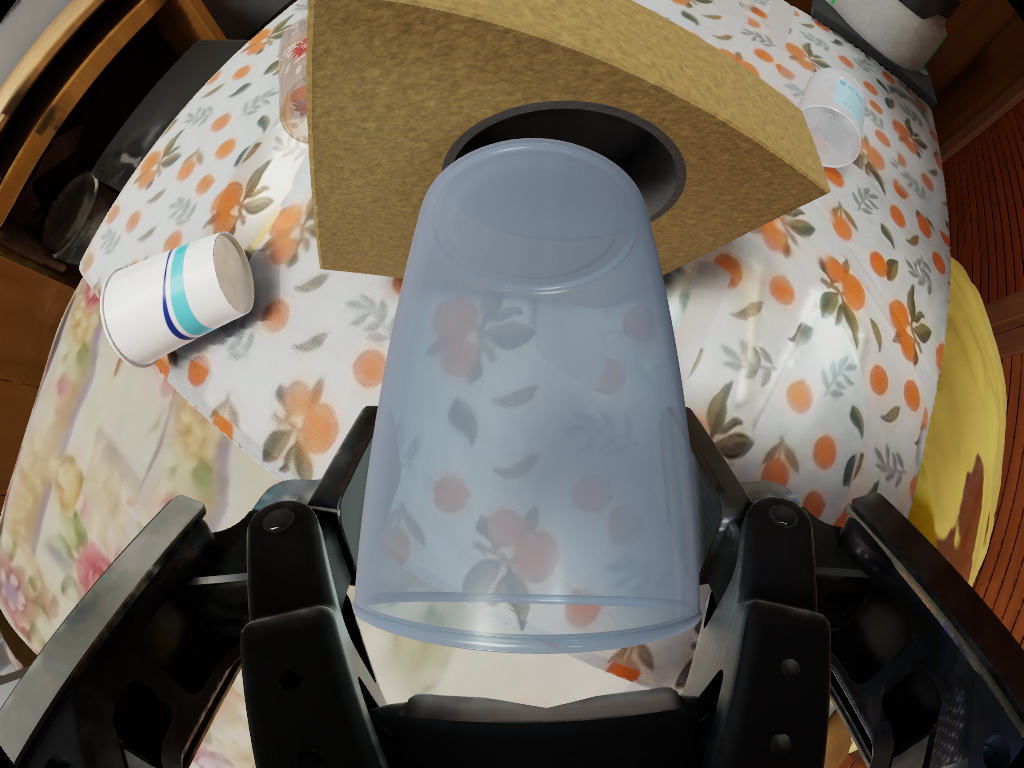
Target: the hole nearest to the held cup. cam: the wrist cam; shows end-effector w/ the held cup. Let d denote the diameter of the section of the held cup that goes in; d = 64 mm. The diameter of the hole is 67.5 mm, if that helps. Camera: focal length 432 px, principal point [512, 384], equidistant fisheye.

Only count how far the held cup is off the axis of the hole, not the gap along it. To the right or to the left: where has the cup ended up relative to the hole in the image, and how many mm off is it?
To the left, 9 mm
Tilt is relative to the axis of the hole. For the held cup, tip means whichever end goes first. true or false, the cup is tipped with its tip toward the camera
false
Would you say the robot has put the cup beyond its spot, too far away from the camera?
No
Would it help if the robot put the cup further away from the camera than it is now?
Yes
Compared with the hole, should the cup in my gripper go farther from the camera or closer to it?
It should go farther from the camera.
